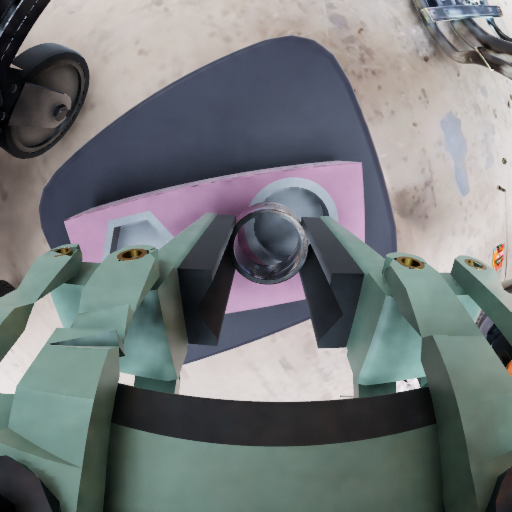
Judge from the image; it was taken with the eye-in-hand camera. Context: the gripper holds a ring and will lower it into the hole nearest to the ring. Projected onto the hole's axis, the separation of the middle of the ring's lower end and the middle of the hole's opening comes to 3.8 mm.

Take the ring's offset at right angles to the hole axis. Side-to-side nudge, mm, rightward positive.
11.4 mm
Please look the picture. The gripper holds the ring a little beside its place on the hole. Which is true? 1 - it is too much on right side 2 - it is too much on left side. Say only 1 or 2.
2
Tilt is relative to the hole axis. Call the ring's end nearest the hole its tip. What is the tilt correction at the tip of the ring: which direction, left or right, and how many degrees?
Left, 7°
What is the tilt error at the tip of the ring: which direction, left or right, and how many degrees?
Right, 7°
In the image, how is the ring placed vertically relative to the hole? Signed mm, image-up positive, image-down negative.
-3.5 mm
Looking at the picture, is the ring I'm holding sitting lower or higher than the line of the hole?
lower
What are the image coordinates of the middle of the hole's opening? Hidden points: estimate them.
[293, 226]
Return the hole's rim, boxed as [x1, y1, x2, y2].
[254, 187, 329, 262]
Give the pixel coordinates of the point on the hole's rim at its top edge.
[294, 187]
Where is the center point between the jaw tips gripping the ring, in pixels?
[267, 242]
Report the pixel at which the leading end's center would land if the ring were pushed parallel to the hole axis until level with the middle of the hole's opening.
[266, 234]
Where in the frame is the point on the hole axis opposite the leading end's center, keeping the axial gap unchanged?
[295, 228]
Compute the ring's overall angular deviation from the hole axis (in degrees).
7°
